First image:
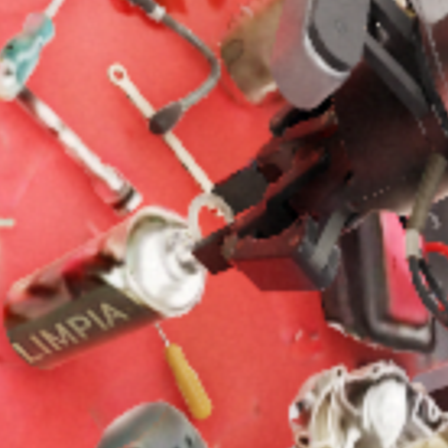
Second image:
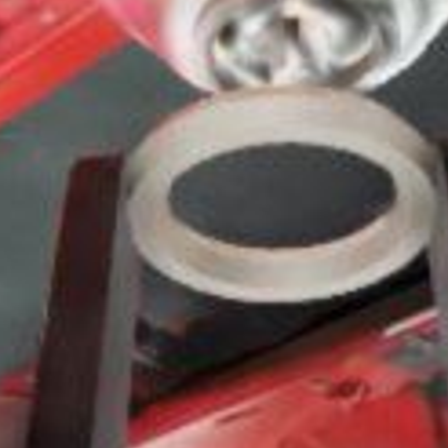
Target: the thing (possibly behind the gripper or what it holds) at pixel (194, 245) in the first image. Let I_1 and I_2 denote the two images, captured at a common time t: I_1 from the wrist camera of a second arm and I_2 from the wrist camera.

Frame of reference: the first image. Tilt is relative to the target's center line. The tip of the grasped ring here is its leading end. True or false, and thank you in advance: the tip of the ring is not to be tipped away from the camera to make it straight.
False
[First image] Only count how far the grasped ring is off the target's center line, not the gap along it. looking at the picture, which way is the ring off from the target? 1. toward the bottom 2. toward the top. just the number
2
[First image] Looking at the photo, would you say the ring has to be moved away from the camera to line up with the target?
No
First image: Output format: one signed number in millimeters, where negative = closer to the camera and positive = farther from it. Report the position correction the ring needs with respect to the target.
-2.5
